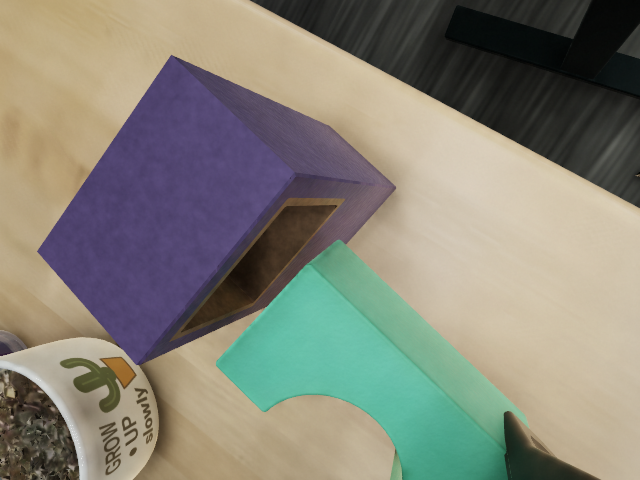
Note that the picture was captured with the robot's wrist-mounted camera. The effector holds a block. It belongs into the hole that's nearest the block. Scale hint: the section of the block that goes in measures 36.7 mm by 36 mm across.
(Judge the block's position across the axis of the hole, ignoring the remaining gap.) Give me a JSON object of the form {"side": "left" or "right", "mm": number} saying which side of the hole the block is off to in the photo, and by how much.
{"side": "left", "mm": 3.4}

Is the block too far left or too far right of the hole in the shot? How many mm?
Left, 3.4 mm

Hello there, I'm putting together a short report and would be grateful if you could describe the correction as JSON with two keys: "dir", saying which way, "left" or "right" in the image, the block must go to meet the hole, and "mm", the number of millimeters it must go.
{"dir": "right", "mm": 3.4}

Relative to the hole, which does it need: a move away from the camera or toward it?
toward

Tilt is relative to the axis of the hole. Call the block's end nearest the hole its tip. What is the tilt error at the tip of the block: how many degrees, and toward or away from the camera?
7° toward the camera

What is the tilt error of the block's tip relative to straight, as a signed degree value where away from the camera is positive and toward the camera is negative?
-7°
